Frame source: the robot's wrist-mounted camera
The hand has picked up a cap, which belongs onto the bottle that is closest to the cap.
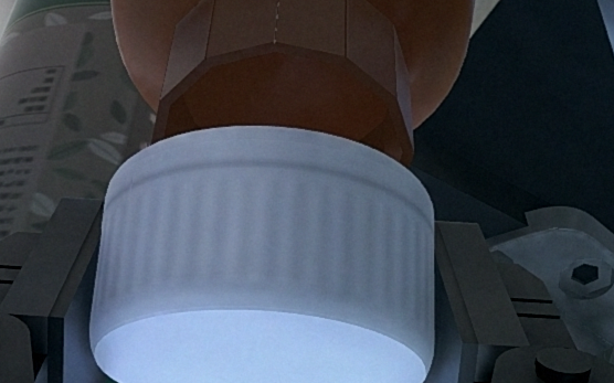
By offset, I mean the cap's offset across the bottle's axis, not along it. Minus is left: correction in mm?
0.8 mm
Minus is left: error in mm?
-0.8 mm
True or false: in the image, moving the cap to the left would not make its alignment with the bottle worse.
False
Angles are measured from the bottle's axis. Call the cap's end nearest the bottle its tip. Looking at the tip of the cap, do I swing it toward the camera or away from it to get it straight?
Away
